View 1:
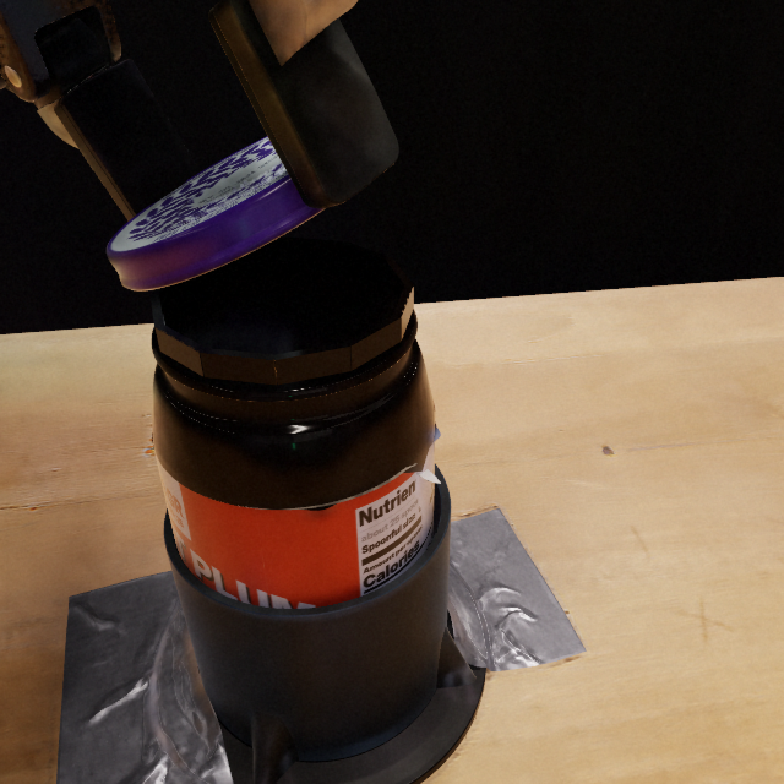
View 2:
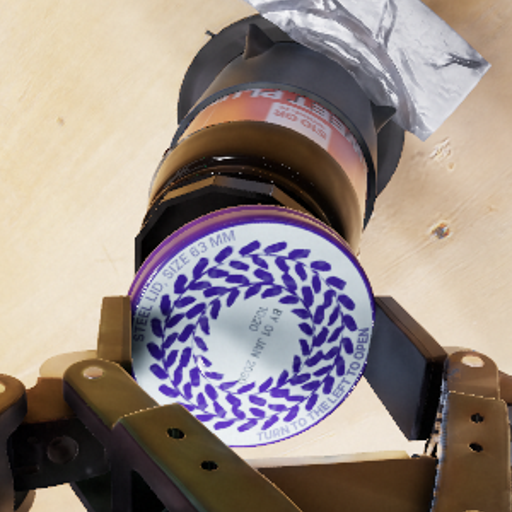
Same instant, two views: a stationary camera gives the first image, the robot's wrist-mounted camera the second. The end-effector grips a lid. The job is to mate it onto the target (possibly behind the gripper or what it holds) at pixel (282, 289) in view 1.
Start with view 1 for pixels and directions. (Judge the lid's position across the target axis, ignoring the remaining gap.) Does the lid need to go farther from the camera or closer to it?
Closer to the camera, by 8 mm.
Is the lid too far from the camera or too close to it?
Too far from the camera, by 8 mm.
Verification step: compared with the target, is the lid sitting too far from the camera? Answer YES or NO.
YES
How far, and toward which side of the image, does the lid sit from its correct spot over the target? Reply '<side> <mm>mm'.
left 4mm
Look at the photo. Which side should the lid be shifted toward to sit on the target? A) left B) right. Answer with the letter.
B
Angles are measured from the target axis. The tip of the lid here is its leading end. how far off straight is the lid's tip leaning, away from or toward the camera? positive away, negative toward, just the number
-8°
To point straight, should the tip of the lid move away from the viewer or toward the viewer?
away
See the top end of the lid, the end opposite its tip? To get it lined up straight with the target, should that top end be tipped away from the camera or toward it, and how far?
Toward the camera, 8 degrees.
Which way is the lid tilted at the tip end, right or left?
Right
